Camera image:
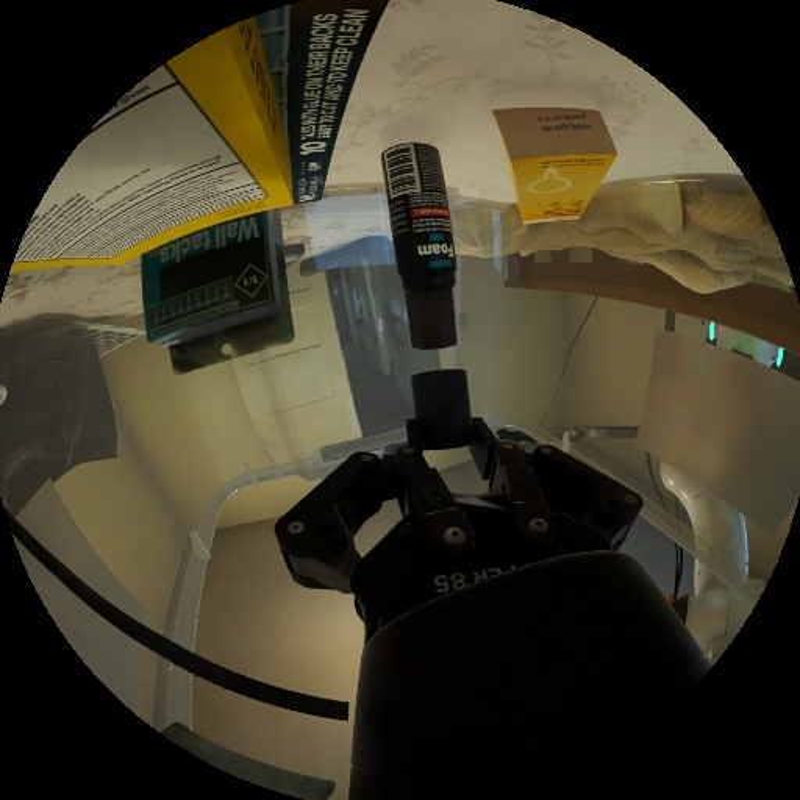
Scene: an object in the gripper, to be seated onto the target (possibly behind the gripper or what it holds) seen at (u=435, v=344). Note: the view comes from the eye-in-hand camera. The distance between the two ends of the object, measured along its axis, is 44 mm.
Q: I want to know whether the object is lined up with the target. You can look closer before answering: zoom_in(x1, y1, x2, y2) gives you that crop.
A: zoom_in(370, 320, 540, 490)
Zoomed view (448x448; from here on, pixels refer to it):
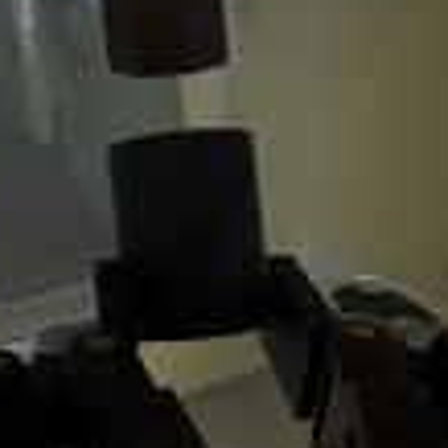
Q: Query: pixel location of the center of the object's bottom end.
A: (178, 142)
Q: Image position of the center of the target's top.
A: (171, 62)
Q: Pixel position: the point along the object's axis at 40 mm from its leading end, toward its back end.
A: (196, 315)
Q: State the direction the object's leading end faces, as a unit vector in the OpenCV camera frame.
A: [-0.10, -0.99, 0.07]
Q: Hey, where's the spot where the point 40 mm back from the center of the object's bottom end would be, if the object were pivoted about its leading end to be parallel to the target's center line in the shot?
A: (191, 291)
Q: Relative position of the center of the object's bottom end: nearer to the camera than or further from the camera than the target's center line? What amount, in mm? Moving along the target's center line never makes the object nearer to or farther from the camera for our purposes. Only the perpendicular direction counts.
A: Hard to tell from this view: somewhere between 8.0 mm nearer and 9.0 mm further. A closer look or another angle would help.
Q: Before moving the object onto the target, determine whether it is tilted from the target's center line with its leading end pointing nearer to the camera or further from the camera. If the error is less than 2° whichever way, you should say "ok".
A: further
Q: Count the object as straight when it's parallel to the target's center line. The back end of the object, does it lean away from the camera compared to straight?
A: No
